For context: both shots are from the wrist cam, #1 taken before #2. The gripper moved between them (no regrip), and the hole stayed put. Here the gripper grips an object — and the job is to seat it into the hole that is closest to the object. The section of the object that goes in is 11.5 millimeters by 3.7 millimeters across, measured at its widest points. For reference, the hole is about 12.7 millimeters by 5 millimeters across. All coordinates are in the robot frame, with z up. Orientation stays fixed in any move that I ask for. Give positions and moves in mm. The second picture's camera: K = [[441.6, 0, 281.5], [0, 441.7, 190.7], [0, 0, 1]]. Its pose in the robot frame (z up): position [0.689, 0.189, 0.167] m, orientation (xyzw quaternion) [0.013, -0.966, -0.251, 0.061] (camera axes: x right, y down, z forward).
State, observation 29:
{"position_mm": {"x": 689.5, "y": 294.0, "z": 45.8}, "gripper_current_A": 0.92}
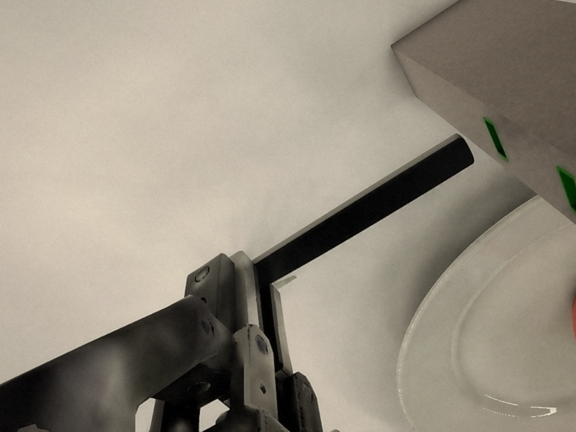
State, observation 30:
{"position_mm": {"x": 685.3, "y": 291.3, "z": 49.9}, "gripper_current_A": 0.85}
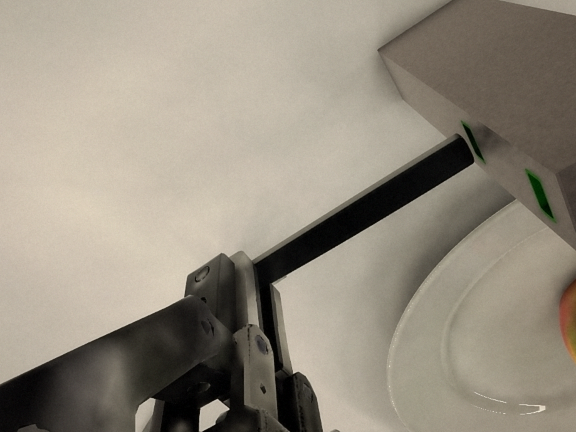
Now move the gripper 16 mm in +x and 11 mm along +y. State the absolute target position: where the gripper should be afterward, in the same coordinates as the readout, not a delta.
{"x": 701.3, "y": 302.3, "z": 49.9}
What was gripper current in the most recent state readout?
0.85 A
